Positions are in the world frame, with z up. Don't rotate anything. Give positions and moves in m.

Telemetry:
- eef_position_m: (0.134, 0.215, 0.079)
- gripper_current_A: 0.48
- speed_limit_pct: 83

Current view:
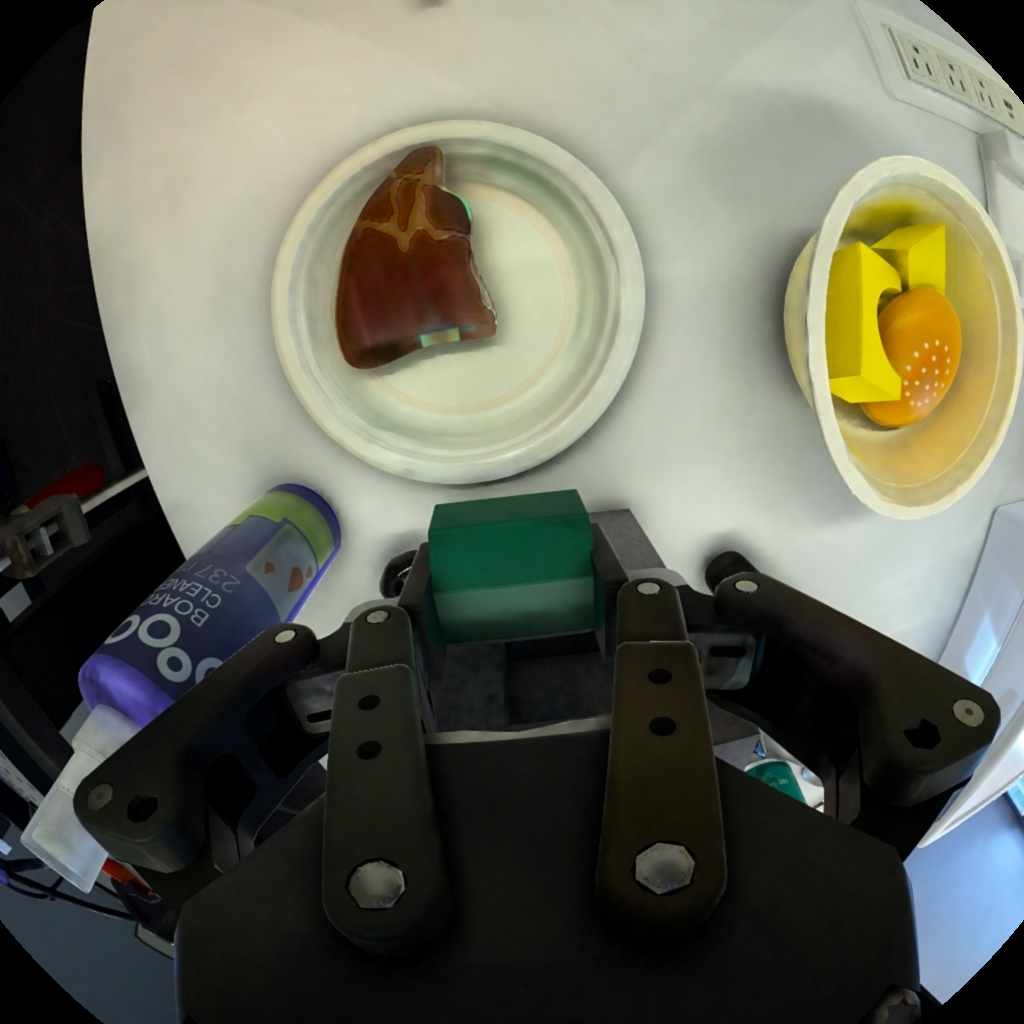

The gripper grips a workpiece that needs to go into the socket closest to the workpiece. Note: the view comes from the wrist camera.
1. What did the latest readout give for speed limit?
83%
